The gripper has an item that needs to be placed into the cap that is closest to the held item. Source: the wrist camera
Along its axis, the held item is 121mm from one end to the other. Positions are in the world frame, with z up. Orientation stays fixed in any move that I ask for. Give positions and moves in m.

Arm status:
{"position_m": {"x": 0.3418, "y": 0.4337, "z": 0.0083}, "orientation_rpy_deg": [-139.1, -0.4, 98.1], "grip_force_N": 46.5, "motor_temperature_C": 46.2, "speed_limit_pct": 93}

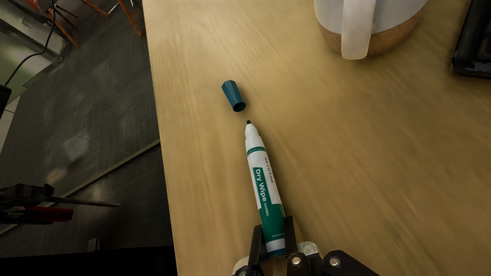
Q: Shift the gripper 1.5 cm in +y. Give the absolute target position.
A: {"x": 0.3418, "y": 0.4487, "z": 0.0083}
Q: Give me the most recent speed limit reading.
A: 93%
